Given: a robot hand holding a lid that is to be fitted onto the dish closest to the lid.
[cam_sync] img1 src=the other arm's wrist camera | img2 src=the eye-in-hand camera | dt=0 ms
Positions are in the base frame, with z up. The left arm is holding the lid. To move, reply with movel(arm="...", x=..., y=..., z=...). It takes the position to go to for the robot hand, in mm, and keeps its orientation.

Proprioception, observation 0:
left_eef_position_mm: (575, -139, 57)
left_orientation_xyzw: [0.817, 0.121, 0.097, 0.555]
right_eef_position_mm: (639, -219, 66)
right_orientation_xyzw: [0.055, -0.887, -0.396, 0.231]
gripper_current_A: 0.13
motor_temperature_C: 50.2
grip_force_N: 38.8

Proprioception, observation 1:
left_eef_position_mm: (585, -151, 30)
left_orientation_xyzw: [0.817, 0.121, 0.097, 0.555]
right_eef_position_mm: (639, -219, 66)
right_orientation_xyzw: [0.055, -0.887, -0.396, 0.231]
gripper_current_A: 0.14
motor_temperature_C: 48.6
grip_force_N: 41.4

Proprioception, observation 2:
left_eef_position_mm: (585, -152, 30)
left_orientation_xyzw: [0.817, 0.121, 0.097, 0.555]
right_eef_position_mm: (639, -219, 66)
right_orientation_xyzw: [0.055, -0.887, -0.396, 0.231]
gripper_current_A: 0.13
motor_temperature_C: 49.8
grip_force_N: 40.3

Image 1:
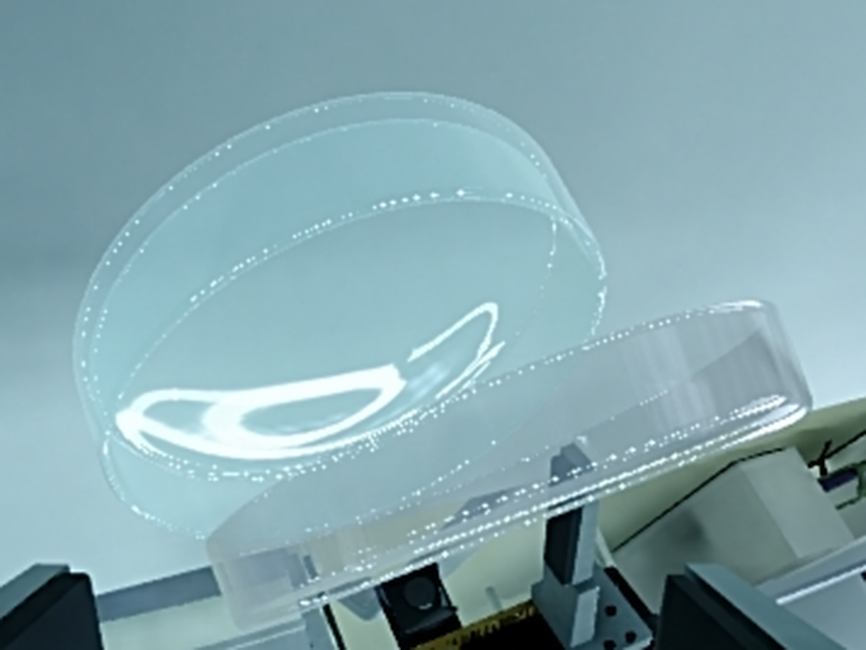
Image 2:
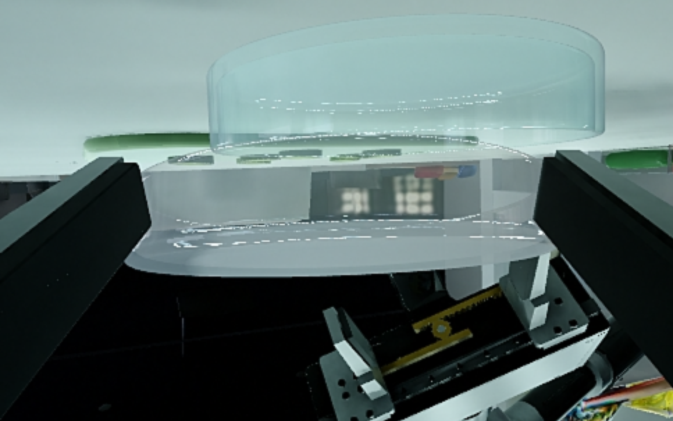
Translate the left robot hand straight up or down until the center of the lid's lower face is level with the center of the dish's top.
movel(arm="left", x=585, y=-152, z=16)
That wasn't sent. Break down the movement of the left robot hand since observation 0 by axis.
(10, -13, -27)
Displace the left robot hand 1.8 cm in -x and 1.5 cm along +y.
movel(arm="left", x=567, y=-137, z=30)
